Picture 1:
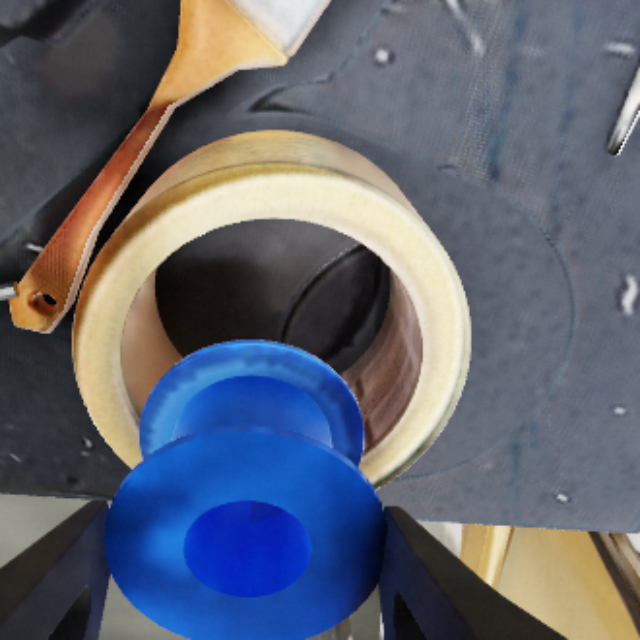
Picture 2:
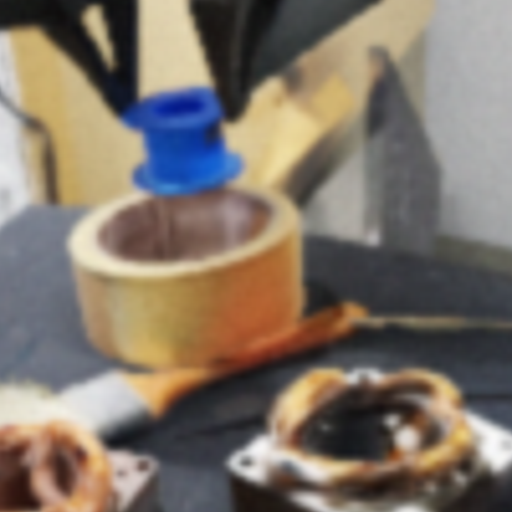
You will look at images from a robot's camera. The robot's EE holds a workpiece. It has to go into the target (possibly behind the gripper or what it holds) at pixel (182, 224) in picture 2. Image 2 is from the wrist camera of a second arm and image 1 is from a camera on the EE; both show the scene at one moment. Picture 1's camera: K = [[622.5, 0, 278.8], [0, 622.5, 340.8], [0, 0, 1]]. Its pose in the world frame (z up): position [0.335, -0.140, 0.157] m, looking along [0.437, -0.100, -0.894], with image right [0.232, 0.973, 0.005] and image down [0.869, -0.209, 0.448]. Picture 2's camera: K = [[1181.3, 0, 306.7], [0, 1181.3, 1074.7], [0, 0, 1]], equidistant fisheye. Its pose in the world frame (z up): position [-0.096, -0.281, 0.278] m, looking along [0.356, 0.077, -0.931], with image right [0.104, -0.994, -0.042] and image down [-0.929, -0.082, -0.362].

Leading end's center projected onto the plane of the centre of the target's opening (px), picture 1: [256, 378]
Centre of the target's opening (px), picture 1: [272, 367]
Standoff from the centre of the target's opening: 27 mm
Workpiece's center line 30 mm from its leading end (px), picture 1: [249, 534]
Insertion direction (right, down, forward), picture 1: [0.00, -0.45, 0.89]
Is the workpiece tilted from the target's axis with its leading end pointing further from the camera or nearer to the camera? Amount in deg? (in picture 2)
0°
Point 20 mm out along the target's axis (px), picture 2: [177, 188]
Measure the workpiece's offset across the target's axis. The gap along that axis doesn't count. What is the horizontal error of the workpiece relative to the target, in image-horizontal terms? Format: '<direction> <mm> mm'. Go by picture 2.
right 5 mm
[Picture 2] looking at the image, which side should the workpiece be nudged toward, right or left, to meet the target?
left
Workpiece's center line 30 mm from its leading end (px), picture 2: [179, 115]
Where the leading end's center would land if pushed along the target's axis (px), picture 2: [194, 221]
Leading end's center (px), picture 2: [188, 171]
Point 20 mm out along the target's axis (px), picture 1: [272, 408]
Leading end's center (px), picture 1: [252, 439]
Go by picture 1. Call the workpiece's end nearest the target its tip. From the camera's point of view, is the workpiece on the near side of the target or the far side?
The far side.
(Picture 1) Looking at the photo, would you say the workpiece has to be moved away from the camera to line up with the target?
No
